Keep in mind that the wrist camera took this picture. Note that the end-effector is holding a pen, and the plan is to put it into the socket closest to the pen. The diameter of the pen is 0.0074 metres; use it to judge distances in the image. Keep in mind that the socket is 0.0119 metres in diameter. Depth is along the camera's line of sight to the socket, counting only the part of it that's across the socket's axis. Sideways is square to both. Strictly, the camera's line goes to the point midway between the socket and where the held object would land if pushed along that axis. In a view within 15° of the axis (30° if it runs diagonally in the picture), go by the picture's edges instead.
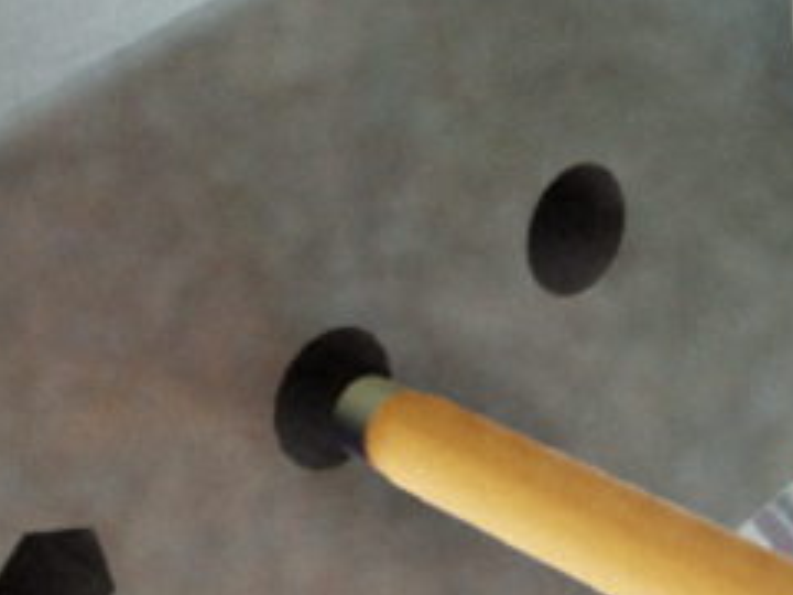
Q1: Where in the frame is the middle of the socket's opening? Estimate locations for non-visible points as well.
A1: (333, 399)
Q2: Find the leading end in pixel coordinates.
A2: (356, 411)
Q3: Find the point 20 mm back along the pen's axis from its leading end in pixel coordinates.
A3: (519, 490)
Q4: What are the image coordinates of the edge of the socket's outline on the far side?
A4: (381, 422)
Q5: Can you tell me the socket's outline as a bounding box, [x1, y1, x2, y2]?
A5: [274, 325, 390, 471]
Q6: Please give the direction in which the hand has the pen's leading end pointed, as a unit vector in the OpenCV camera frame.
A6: [-0.59, -0.21, 0.78]
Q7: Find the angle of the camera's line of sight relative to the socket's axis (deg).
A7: 44.2
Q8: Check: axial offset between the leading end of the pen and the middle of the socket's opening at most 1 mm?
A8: Yes
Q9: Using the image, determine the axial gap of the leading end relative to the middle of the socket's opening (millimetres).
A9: 0.6
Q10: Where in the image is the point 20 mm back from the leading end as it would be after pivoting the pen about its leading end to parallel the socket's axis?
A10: (529, 495)
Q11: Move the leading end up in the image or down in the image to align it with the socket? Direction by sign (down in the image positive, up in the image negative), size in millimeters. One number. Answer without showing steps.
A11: 0.0
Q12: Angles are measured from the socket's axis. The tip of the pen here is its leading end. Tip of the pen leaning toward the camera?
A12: No
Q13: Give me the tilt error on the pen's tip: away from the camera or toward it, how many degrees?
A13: Away from the camera, 3.5°
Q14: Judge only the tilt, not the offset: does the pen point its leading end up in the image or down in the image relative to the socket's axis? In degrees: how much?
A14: 0.1° down
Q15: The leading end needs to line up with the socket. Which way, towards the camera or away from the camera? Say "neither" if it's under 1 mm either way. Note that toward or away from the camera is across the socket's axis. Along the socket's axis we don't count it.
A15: Towards
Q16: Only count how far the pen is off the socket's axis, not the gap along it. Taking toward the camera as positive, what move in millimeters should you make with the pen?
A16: 2.3 mm
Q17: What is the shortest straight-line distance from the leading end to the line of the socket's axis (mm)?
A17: 2.3
